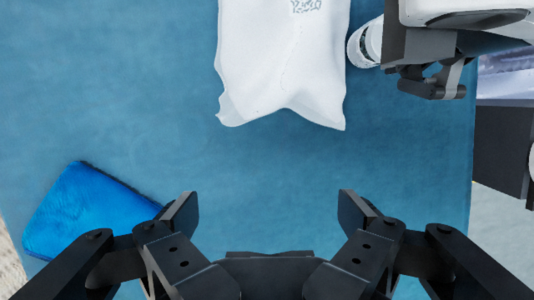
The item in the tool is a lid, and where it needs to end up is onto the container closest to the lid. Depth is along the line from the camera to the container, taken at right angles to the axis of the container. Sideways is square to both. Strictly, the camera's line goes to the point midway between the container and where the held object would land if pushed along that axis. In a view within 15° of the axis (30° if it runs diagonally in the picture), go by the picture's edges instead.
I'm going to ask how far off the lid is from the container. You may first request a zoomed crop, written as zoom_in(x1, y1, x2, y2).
zoom_in(350, 0, 460, 110)
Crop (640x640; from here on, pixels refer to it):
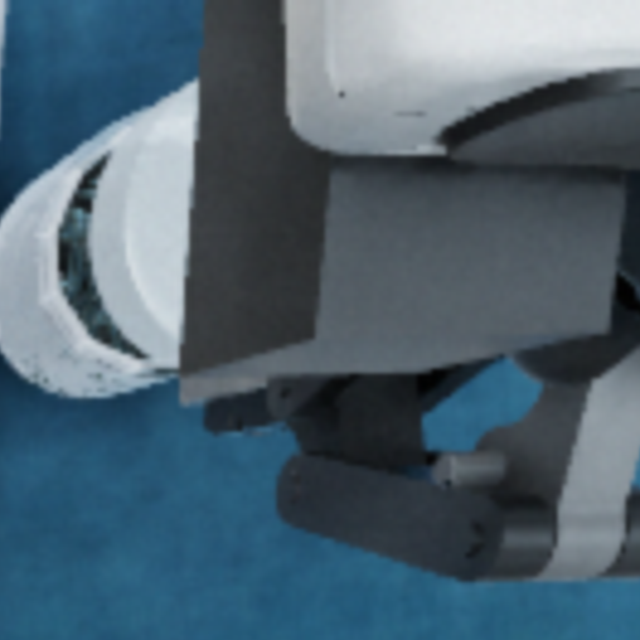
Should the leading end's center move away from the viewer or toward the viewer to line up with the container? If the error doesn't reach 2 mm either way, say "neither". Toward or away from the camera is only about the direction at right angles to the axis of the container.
toward
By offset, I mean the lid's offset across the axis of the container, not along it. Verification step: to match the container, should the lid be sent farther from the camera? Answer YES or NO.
NO
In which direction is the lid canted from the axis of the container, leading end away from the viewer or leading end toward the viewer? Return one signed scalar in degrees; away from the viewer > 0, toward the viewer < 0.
-6
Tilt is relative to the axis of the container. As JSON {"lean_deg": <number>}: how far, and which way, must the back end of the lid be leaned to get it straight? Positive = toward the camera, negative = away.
{"lean_deg": 6}
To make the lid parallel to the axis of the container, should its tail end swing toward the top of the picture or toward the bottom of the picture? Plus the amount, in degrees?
up, 3°
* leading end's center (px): (217, 229)
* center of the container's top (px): (166, 244)
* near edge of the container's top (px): (56, 298)
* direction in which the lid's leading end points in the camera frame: [-0.13, -0.21, 0.97]
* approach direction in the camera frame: [-0.01, -0.21, 0.98]
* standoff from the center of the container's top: 3.4 mm
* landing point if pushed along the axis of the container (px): (209, 233)
